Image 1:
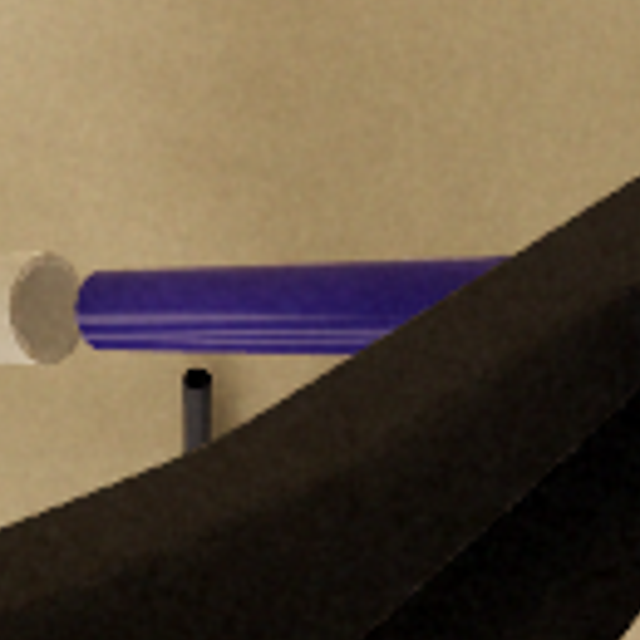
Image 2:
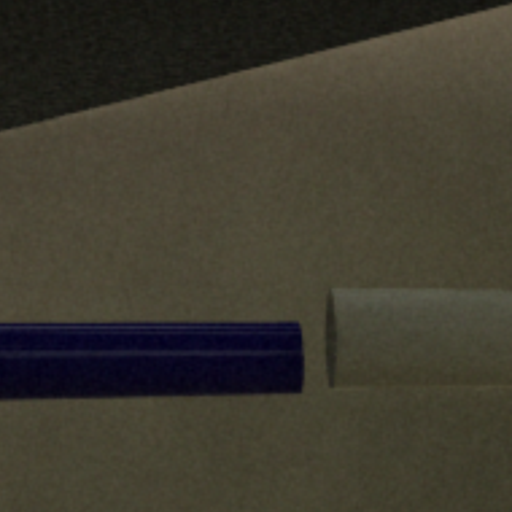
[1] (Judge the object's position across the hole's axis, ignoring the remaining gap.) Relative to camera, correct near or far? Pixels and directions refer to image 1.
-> Near
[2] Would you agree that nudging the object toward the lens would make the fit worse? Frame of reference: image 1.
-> No
